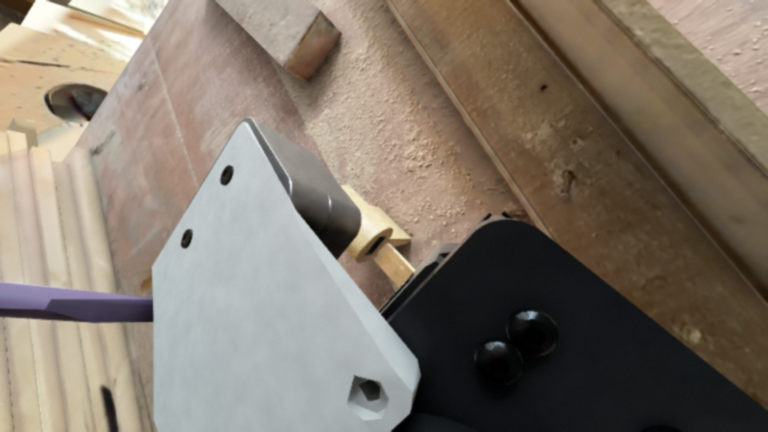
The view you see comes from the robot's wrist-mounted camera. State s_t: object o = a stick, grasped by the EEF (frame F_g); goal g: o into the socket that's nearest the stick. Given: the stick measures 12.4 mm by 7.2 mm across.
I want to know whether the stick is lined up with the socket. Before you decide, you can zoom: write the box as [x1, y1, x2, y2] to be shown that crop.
[330, 200, 430, 300]
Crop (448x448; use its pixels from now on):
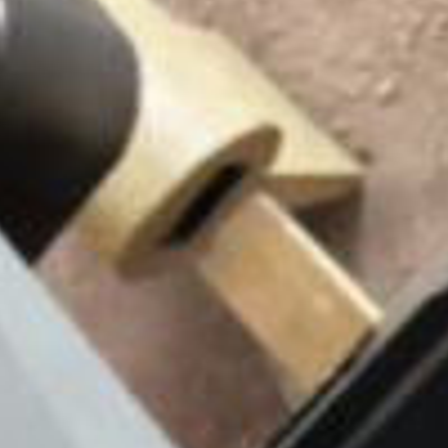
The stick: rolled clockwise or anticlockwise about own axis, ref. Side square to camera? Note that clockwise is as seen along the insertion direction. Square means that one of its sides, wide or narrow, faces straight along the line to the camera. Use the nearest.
Anticlockwise
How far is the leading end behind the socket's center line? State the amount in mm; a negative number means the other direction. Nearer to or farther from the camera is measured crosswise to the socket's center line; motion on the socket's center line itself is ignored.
-1.8
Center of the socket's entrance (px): (203, 205)
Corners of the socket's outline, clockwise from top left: (223, 165), (253, 163), (186, 243), (152, 249)
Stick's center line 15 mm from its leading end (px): (309, 312)
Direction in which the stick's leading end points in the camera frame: [-0.67, -0.66, 0.34]
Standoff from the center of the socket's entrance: 4.6 mm
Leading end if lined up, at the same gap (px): (227, 230)
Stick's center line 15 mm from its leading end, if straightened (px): (309, 312)
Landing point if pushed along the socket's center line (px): (202, 201)
